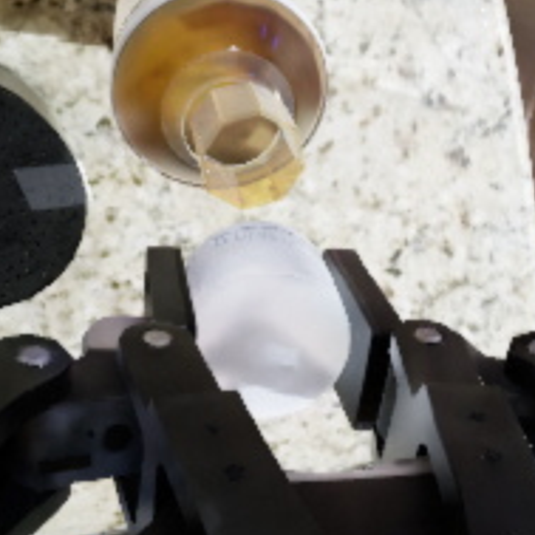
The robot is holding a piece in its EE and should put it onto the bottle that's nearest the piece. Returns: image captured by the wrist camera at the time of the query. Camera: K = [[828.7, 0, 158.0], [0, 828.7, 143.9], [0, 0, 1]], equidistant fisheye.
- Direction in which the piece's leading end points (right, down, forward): [0.02, -0.26, 0.96]
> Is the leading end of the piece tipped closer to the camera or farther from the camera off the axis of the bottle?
Farther
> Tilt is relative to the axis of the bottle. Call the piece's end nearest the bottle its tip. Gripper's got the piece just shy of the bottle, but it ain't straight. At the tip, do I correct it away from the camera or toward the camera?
Toward
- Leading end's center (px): x=254, y=291
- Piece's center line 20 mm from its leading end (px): x=264, y=338
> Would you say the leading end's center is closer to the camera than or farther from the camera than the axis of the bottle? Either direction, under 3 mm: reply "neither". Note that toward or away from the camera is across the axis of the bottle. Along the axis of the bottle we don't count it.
Farther
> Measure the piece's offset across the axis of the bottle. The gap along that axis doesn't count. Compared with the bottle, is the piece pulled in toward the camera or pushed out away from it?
Pushed out
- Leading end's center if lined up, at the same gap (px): x=276, y=227
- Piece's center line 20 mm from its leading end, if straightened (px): x=269, y=347
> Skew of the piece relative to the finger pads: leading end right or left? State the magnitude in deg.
Right, 4°
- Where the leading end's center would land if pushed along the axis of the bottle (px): x=235, y=216
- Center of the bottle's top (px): x=252, y=161
